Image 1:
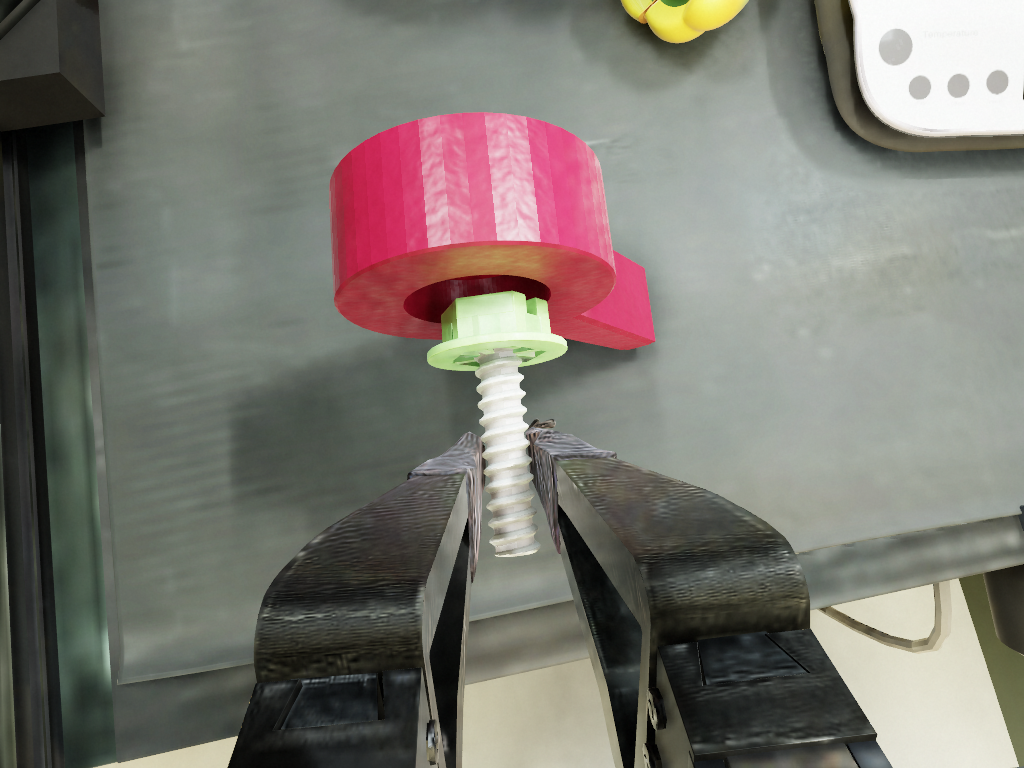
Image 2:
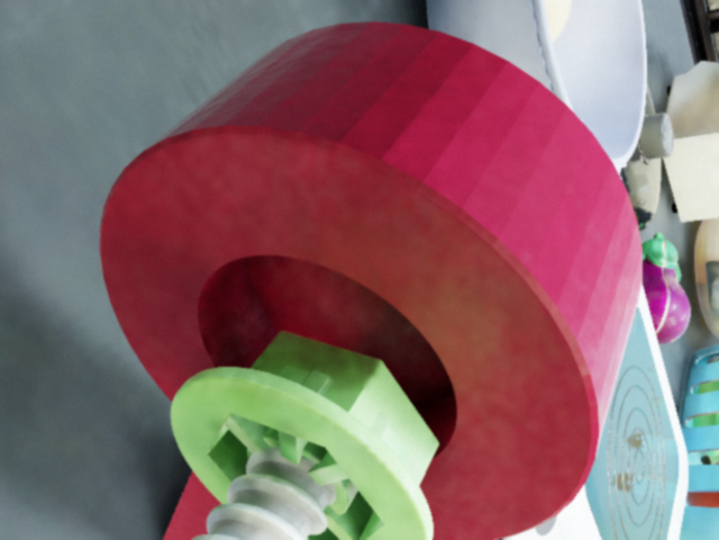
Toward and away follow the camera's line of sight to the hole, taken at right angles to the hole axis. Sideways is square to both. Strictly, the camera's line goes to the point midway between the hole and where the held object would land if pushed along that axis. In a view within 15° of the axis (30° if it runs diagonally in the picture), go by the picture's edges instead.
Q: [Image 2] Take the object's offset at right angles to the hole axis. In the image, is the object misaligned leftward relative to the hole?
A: No
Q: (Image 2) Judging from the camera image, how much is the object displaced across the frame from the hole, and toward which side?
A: 4.9 mm toward the right
